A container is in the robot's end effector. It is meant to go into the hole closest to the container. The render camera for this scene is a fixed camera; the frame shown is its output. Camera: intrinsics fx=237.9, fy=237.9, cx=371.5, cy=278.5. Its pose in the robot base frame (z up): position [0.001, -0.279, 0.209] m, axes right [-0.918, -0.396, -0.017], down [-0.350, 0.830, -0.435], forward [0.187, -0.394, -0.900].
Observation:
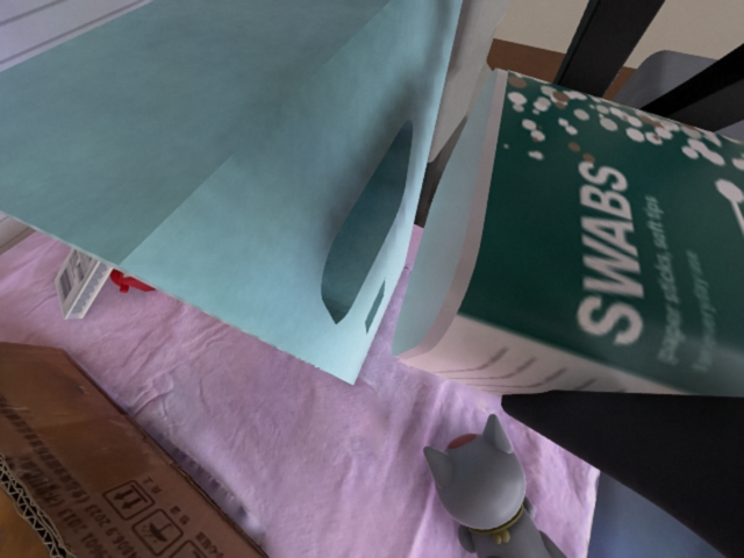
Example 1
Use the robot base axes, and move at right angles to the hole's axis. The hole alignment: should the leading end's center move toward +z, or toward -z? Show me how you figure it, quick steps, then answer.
Move toward the bottom of the picture ≈ 6.3 mm, along [0.00, 0.78, -0.62]
Move further from the camera ≈ 16.9 mm, along [0.00, -0.62, -0.78]
z: 6.3 × -0.62 + 16.9 × -0.78 = -17.1 mm
Final answer: -z

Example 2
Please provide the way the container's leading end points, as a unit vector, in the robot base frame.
[0.99, 0.09, 0.13]

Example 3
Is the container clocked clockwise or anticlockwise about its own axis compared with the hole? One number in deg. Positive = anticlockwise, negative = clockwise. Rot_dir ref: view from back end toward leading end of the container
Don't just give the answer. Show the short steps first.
Across its leading end, its midline runs from (402, 352) to (460, 135)
Matched to the hole, that would run from (403, 352) to (459, 137)
So it's rolled about 1° anticlockwise
Final answer: +1

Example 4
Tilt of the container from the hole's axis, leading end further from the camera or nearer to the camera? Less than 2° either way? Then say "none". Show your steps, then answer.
If it were straight, the container would be seen about 89° from end-on
It's seen about 98° from end-on
Its back end leans 98 - 89 = 9° further from the camera, so its leading end points nearer to the camera
Final answer: nearer

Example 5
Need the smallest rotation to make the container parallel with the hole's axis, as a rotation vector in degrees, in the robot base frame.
[0, 7, -5]

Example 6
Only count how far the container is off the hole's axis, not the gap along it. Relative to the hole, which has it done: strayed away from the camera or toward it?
toward

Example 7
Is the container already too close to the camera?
Yes
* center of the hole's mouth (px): (375, 225)
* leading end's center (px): (438, 219)
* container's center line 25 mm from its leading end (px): (542, 254)
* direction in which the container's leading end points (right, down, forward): [-0.94, -0.33, 0.03]
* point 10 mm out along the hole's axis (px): (405, 234)
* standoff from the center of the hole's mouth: 18.2 mm
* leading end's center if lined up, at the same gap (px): (430, 243)
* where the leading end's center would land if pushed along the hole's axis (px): (366, 197)
